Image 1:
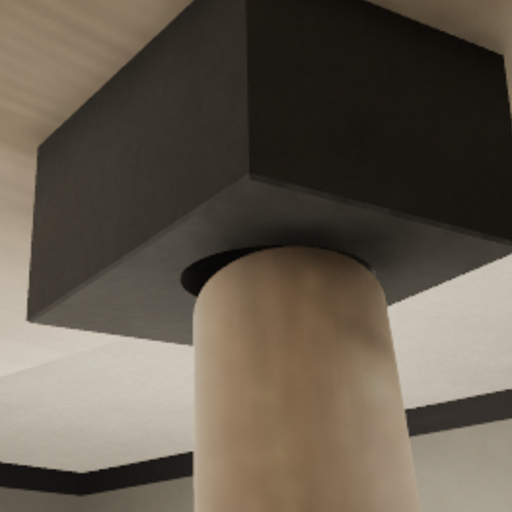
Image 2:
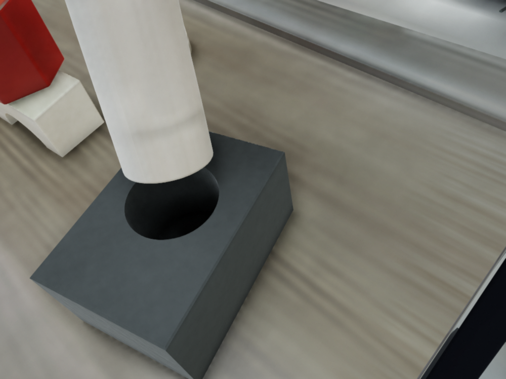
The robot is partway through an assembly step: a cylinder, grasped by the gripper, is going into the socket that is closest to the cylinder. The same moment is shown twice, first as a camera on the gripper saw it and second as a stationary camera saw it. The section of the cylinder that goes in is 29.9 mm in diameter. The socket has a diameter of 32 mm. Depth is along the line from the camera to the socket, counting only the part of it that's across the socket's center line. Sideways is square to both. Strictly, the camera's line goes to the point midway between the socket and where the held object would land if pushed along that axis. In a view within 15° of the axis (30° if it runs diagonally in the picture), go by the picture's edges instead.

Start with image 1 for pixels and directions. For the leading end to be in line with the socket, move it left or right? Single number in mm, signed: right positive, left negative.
-1.8
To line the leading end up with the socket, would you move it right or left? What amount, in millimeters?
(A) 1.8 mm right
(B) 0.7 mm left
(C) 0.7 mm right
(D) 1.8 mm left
D
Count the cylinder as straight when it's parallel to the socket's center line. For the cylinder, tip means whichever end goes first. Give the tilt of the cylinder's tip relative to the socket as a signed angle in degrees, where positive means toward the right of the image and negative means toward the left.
-3°
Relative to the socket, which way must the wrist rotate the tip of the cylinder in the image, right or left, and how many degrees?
Right, 3 degrees
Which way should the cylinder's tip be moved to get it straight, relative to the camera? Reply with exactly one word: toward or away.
toward
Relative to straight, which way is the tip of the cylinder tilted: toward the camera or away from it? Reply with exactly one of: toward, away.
away
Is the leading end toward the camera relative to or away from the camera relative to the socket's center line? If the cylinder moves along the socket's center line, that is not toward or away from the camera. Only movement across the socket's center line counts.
toward
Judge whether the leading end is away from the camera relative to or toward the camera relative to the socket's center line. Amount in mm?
toward, 8.4 mm
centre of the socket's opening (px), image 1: x=278, y=279
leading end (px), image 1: x=290, y=309
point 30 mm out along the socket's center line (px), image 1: x=283, y=464
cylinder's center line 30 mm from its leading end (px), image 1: x=307, y=479
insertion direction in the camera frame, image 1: [-0.05, -0.92, 0.39]
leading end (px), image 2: x=169, y=162
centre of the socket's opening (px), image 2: x=171, y=198
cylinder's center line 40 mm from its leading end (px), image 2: x=134, y=36
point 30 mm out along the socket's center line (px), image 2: x=138, y=134
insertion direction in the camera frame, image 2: [0.16, 0.60, 0.78]
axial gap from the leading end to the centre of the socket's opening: 7.9 mm
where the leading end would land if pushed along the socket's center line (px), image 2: x=176, y=177
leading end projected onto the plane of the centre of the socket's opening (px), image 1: x=288, y=261
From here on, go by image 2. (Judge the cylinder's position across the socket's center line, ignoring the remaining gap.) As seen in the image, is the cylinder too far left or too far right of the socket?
Too far right
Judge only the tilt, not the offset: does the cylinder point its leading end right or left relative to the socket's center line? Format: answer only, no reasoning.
left
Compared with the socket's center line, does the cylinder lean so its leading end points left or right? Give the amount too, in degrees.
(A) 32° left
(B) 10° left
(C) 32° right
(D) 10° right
B
